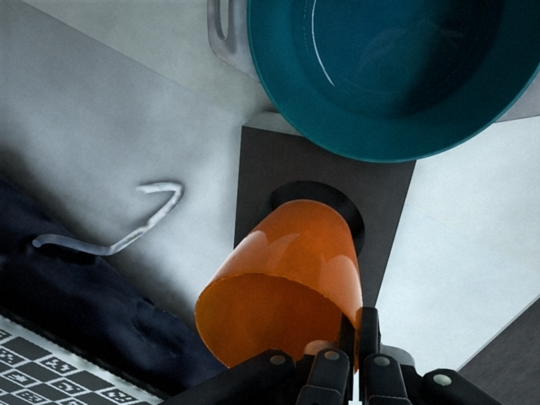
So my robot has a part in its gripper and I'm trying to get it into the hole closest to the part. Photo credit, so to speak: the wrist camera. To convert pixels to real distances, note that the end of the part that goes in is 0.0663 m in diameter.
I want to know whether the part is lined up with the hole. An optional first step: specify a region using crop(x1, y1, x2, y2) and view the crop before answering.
crop(200, 110, 480, 390)
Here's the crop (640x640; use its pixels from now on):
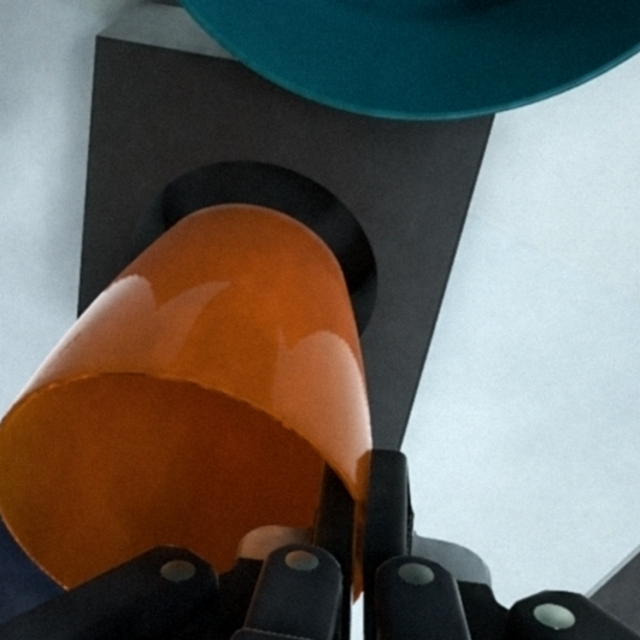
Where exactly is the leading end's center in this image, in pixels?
[248, 284]
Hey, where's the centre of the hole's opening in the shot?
[249, 276]
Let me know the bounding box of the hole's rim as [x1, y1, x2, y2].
[130, 160, 377, 381]
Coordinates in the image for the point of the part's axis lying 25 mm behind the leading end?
[228, 345]
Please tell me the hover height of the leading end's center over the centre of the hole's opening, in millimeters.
4.1
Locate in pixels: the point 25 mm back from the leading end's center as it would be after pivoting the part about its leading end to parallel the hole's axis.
[229, 335]
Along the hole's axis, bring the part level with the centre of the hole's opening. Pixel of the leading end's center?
[251, 277]
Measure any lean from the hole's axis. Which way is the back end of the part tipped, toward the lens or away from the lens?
Away from the lens
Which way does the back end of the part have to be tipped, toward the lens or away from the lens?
Toward the lens
